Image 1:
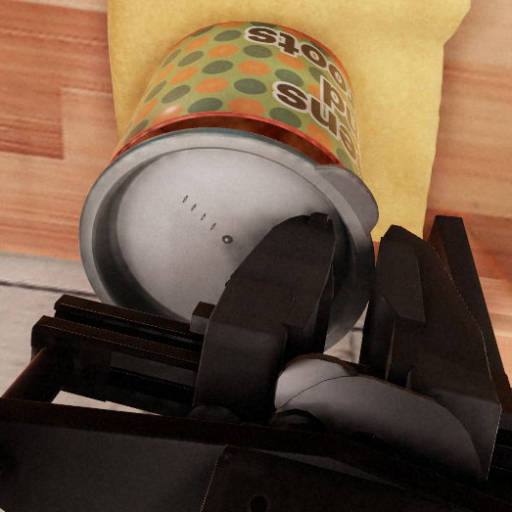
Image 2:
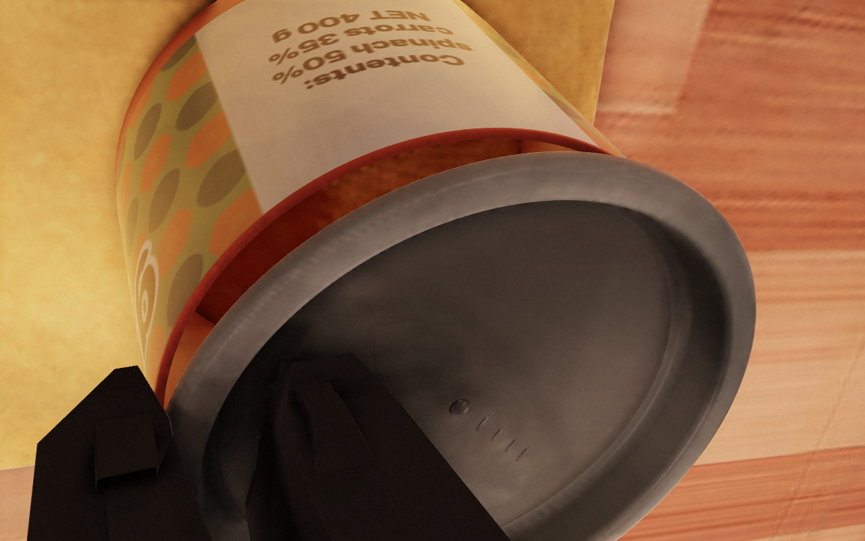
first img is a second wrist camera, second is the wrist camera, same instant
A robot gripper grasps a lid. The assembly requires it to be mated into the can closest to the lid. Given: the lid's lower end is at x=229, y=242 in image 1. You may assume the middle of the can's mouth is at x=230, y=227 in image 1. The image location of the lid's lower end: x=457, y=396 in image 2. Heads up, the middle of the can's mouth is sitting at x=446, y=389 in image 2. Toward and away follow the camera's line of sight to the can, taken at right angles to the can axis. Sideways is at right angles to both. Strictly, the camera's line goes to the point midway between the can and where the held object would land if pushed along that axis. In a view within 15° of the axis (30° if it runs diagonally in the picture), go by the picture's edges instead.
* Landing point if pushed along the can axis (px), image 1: x=230, y=232
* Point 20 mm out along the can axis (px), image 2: x=515, y=520
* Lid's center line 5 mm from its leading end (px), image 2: x=475, y=428
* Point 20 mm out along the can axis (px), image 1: x=217, y=297
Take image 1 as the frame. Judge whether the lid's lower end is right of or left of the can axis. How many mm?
Right, 0.3 mm
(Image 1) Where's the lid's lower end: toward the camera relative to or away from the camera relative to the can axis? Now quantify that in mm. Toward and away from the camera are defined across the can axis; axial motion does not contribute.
Away, 1.6 mm
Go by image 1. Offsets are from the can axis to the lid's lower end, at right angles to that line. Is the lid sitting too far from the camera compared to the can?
Yes
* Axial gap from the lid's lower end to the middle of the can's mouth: 3.2 mm
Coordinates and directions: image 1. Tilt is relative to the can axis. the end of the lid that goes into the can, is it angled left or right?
right
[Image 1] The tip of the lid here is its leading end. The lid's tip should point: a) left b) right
a
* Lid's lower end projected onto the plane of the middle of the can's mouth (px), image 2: x=447, y=377
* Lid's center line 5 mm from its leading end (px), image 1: x=224, y=258
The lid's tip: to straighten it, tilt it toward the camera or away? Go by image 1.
Toward, by 3°.
